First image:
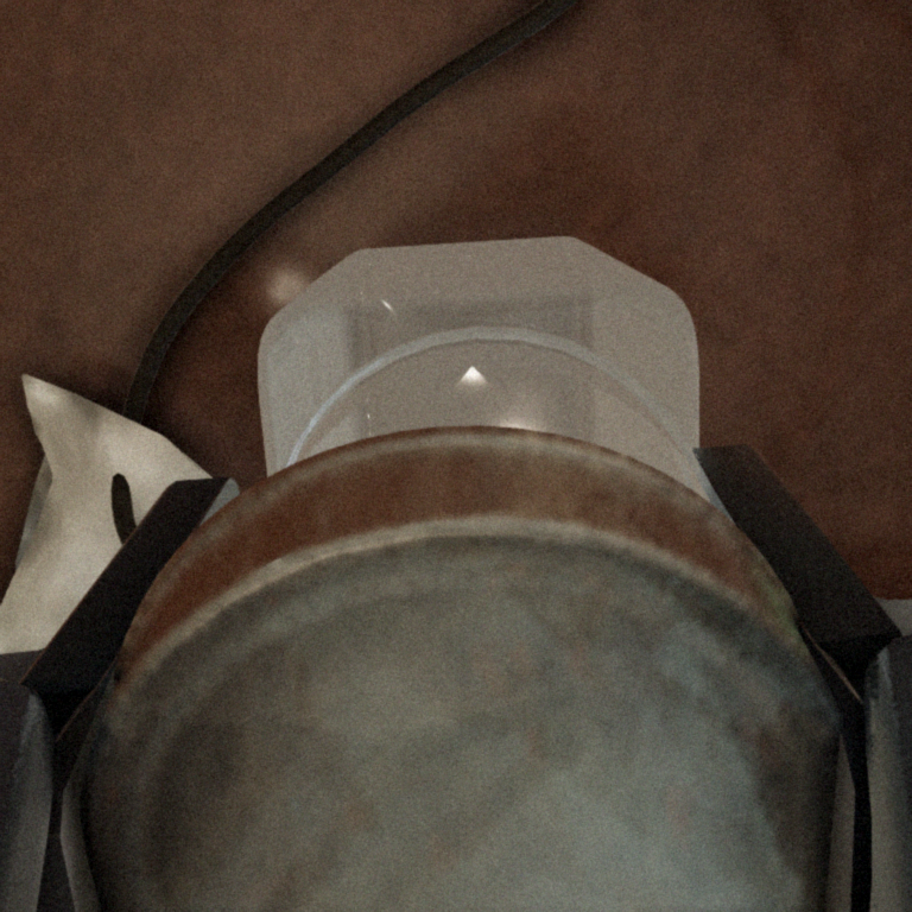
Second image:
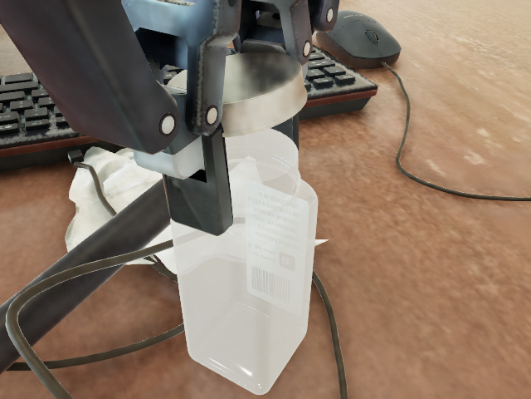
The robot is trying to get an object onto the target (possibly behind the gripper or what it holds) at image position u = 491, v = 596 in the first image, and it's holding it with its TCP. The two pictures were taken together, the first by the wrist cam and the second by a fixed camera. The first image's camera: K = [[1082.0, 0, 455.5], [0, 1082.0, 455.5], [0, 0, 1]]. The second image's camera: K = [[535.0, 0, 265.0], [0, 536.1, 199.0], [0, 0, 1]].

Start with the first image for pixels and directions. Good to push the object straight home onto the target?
Not yet. Swing the object's tail end 11° nearer to the camera, pivoting on its leading end. Shift the object 4 mm nearer to the camera. Then guide it straight on.
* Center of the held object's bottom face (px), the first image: (464, 740)
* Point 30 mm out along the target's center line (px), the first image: (496, 820)
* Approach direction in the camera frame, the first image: [0.02, -0.25, 0.97]
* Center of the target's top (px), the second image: (245, 151)
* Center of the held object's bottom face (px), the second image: (238, 106)
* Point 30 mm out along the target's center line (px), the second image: (245, 67)
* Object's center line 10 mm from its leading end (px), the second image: (232, 77)
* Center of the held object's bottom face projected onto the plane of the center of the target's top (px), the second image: (239, 145)
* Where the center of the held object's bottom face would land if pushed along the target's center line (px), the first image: (467, 644)
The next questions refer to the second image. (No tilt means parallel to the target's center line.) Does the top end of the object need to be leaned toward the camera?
Yes
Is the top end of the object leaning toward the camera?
No
